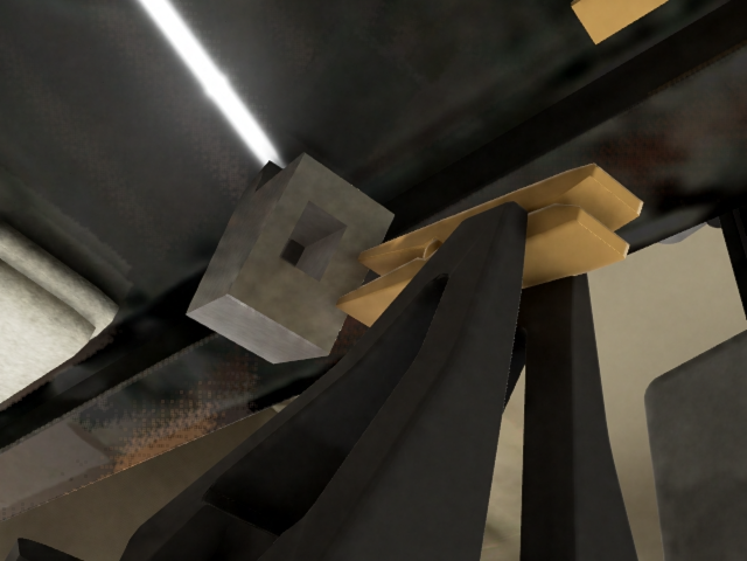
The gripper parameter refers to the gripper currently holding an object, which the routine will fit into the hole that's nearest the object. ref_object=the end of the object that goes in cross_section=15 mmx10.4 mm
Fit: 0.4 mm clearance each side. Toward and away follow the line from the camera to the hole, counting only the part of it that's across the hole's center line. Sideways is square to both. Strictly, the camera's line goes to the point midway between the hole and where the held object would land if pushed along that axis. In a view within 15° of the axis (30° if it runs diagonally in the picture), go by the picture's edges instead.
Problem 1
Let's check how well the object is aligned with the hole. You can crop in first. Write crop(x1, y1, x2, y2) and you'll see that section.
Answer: crop(180, 140, 480, 440)
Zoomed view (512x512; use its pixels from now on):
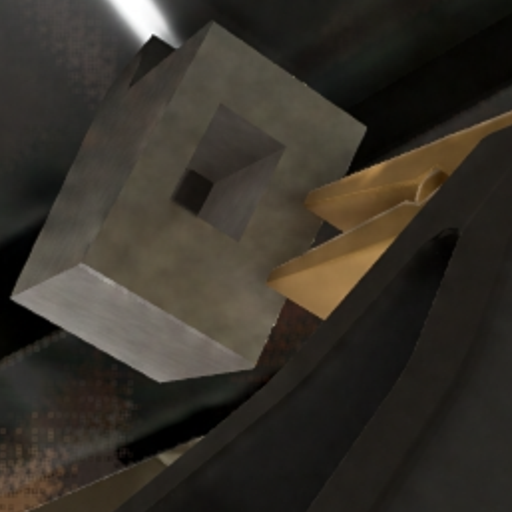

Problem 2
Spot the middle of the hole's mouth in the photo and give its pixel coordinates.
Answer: x=229, y=172

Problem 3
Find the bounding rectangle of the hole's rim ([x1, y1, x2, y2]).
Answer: [169, 102, 286, 242]

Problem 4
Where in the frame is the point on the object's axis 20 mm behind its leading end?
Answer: x=388, y=233

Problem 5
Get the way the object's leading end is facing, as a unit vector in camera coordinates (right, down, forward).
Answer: [-0.45, 0.15, 0.88]

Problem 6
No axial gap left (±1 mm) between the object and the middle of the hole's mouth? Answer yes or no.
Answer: Yes

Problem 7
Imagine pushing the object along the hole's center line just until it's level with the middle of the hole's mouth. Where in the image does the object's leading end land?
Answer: x=316, y=256

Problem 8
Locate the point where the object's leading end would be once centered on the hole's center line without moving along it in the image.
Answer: x=230, y=171

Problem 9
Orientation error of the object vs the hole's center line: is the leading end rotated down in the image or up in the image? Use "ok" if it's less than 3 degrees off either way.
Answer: ok

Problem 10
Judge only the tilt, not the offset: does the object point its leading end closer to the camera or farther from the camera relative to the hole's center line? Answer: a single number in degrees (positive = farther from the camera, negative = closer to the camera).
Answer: 0

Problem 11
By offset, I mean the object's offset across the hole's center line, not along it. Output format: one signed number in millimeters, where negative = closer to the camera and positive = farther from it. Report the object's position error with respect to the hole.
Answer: 8

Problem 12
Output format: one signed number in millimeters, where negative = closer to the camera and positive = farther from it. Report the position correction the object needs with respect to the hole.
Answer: -8
